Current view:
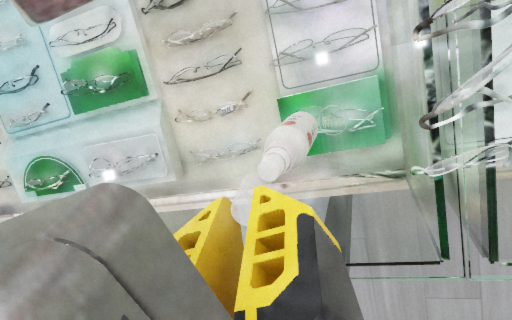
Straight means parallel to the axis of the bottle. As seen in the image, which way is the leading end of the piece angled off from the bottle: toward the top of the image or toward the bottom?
top
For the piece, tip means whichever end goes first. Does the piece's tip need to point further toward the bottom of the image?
Yes
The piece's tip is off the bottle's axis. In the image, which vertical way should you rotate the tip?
Down
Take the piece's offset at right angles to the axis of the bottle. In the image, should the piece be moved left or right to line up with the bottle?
Right
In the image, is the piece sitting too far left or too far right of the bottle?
Left
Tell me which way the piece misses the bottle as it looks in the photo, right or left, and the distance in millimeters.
Left, 4 millimeters
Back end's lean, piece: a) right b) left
a
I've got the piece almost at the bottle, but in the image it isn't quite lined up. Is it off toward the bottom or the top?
bottom
